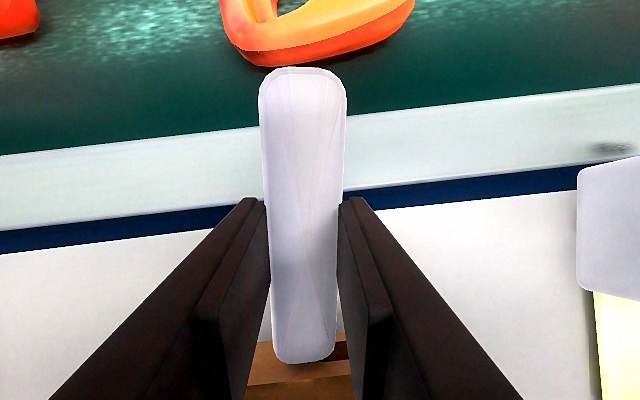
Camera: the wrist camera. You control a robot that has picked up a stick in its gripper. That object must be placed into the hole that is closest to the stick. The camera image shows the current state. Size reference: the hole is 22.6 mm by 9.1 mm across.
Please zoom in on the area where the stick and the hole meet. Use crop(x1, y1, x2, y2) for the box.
crop(130, 120, 410, 400)
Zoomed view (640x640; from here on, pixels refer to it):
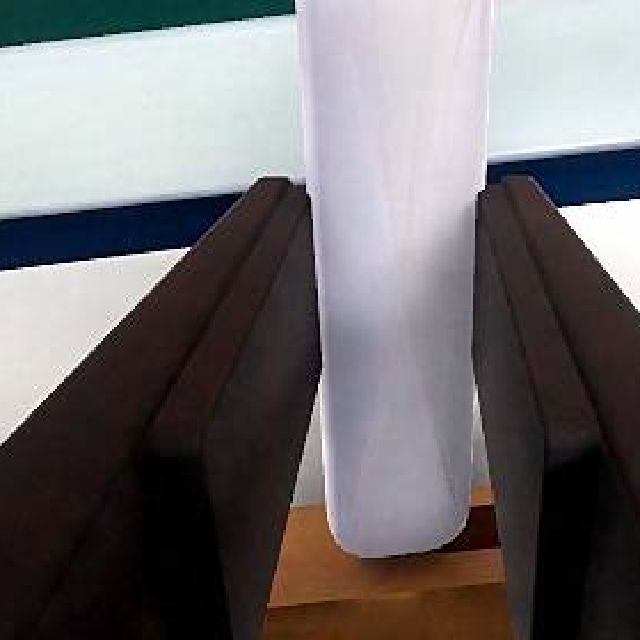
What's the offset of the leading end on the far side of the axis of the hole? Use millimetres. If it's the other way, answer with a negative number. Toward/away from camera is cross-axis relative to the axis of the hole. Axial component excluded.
-1.6
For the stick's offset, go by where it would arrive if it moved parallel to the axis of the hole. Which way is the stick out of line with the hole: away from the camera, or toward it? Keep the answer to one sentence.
It is out of line toward the camera.
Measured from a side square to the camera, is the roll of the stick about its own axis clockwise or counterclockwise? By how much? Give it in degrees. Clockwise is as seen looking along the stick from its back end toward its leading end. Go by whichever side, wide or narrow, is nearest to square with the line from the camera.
counterclockwise, 5.1°
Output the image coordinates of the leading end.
(399, 540)
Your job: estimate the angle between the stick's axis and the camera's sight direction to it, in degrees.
39.2°
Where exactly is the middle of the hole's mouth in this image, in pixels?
(498, 524)
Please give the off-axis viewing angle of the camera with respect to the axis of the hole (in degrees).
51.2°
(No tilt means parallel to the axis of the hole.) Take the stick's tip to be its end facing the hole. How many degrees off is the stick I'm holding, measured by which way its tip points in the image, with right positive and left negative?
-6.6°
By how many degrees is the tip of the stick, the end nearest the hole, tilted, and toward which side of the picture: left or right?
6.6° to the left
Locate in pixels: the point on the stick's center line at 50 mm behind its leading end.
(397, 231)
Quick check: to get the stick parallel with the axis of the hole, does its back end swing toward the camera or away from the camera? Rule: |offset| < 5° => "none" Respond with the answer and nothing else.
away
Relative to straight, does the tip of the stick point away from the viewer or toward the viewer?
away
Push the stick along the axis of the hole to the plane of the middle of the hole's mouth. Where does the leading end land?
(400, 547)
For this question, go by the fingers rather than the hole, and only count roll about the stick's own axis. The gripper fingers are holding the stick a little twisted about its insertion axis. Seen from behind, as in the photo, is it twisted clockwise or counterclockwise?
Counterclockwise
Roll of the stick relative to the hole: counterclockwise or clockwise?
counterclockwise
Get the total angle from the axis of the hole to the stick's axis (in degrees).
13.4°
